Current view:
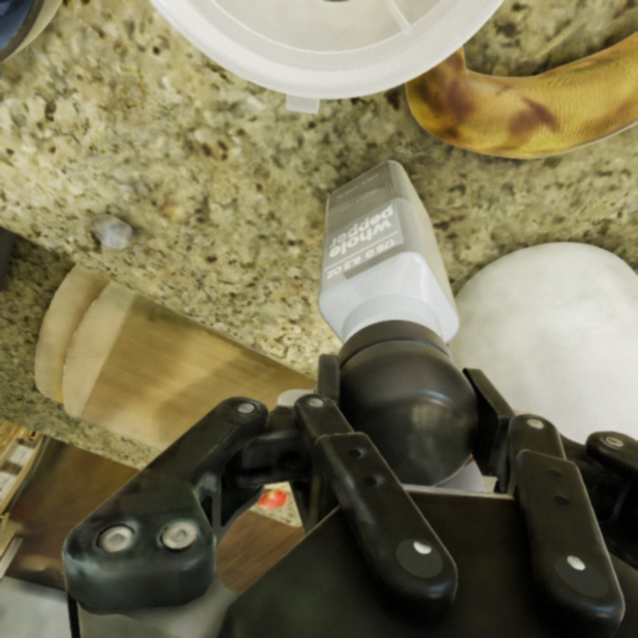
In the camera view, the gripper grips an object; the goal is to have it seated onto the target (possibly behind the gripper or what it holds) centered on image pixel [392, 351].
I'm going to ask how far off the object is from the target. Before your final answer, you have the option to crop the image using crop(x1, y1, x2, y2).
crop(230, 270, 490, 530)
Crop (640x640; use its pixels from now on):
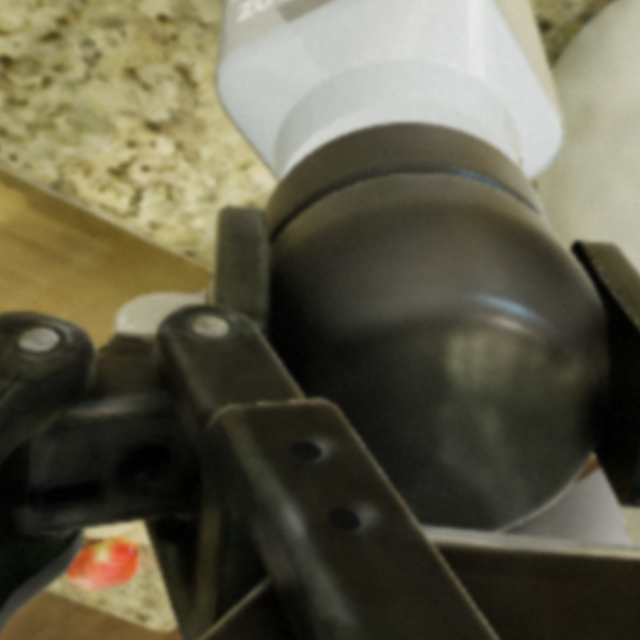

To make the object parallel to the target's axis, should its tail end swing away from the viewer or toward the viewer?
Away

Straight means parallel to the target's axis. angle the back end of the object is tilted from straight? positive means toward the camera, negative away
+9°

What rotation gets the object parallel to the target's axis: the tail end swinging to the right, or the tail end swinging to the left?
Left

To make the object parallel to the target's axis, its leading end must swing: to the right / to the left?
Right

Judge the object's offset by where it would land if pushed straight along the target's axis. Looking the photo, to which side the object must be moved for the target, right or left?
Right

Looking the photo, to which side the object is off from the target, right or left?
Left

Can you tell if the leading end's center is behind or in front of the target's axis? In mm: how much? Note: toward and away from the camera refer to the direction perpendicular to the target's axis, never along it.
0.2 mm in front
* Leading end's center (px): (399, 245)
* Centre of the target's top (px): (399, 199)
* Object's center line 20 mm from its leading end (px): (413, 325)

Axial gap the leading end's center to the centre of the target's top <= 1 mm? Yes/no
No
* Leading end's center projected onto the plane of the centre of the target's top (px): (394, 199)
